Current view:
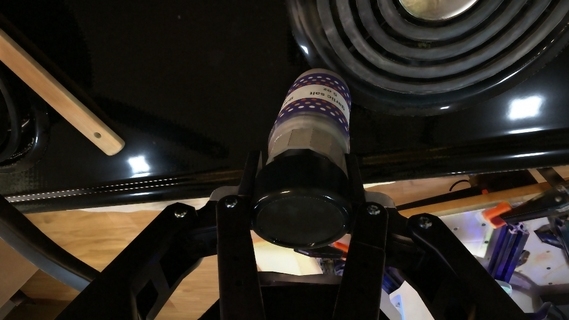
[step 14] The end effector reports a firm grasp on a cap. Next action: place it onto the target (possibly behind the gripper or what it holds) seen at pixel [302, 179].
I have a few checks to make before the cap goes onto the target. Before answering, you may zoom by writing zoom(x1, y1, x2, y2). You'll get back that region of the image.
zoom(220, 80, 370, 230)
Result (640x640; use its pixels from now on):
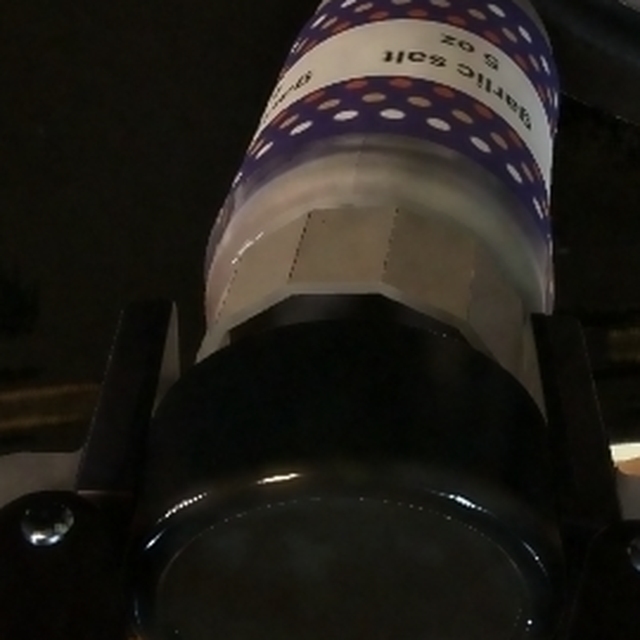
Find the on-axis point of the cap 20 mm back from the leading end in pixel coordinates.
x=344, y=606
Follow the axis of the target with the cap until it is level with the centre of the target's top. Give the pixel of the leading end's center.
x=356, y=428
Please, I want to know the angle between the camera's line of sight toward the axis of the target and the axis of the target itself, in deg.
38.2°
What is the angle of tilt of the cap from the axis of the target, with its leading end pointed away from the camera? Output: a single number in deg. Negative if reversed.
-9.2
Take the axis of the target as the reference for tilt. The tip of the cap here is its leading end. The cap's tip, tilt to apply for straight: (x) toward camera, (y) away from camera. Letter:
y
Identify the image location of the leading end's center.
x=350, y=456
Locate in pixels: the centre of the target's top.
x=350, y=424
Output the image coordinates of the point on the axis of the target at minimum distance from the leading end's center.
x=345, y=452
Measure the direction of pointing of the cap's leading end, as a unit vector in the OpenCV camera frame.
[0.07, -0.70, 0.71]
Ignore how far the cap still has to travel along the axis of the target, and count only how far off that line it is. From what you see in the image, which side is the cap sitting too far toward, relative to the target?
The right
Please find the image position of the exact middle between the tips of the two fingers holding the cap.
x=349, y=361
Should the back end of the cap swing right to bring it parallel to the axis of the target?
no
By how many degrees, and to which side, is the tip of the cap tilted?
7.0° to the left
